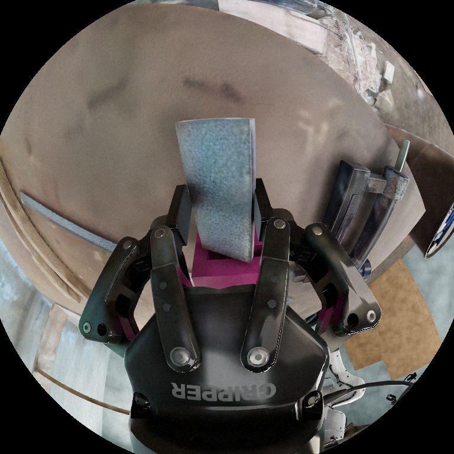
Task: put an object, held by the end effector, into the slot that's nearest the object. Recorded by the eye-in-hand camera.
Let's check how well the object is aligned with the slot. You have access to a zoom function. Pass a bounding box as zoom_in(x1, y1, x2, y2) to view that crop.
zoom_in(90, 70, 330, 310)
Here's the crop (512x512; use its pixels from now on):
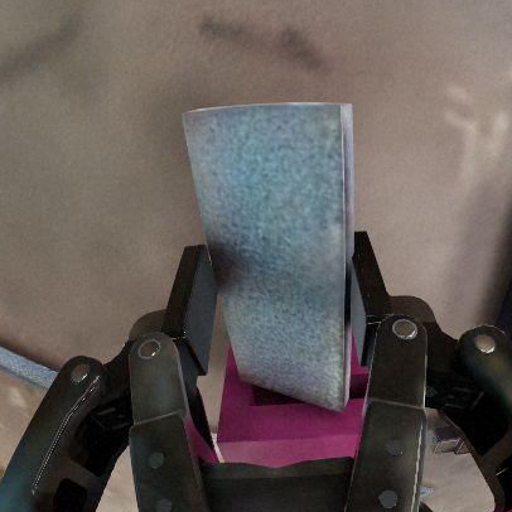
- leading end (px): (292, 389)
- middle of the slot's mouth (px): (312, 389)
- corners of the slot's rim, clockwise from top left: (250, 381), (370, 372), (376, 396), (248, 406)
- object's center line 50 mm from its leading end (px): (281, 288)
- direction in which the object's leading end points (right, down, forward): [0.07, 0.76, 0.65]
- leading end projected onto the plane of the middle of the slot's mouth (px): (292, 391)

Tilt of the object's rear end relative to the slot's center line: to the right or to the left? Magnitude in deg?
left, 0.2°

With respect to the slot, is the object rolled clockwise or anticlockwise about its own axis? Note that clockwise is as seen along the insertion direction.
clockwise

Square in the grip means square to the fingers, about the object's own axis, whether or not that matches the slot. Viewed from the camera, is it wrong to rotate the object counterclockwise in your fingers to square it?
No

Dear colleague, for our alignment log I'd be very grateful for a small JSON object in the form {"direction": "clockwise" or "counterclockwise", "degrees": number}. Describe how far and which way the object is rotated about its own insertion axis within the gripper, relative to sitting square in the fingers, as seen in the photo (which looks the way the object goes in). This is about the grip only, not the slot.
{"direction": "clockwise", "degrees": 27.3}
